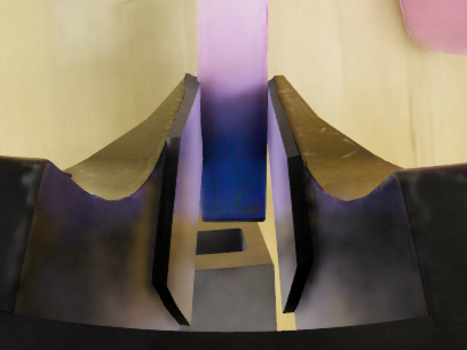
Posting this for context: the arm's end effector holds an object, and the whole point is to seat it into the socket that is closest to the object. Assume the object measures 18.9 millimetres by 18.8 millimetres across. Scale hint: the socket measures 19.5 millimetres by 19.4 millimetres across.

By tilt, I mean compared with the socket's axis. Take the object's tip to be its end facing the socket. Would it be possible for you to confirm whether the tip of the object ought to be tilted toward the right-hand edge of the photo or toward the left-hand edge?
It ought to be tilted toward the right-hand edge.
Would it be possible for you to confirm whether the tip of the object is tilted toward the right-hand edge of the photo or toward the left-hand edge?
It is tilted toward the left-hand edge.
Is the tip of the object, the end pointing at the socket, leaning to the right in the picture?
No
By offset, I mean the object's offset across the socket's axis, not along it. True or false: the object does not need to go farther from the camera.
False
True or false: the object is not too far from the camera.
True
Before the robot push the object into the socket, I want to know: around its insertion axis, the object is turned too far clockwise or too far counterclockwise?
Too far clockwise
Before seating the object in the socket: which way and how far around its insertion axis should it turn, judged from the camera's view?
counterclockwise 5°
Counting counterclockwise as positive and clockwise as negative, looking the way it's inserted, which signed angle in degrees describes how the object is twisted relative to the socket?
-5°
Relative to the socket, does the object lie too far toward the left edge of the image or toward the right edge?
It lies too far toward the right edge.
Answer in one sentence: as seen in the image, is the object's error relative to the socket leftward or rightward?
Its error is rightward.
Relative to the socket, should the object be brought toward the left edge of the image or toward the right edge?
It should be brought toward the left edge.
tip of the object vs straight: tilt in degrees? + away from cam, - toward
+8°
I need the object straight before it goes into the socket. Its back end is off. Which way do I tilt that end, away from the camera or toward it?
Away from the camera.
